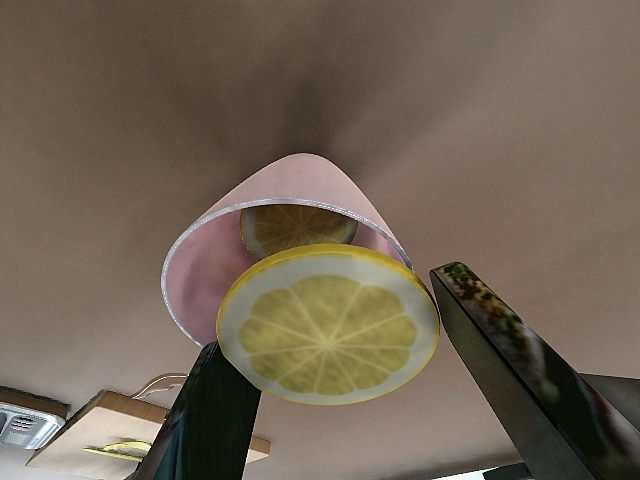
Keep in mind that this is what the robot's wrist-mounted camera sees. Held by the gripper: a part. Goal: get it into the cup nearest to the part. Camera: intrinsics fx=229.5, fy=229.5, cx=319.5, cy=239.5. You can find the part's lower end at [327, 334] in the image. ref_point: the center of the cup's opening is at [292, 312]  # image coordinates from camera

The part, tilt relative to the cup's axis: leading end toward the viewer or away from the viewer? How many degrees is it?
6° away
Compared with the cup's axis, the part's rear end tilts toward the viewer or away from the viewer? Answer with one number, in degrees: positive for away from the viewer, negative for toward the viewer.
-6
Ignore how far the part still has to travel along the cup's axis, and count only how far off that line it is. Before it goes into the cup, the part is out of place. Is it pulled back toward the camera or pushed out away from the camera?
Pulled back
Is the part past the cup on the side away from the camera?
No
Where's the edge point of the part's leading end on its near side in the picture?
[335, 242]
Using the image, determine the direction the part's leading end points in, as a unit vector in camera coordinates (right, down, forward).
[0.00, -0.47, 0.88]
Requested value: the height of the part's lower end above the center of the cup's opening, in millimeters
8
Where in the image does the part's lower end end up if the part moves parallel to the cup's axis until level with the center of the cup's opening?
[326, 311]
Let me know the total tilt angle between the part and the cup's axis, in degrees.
6
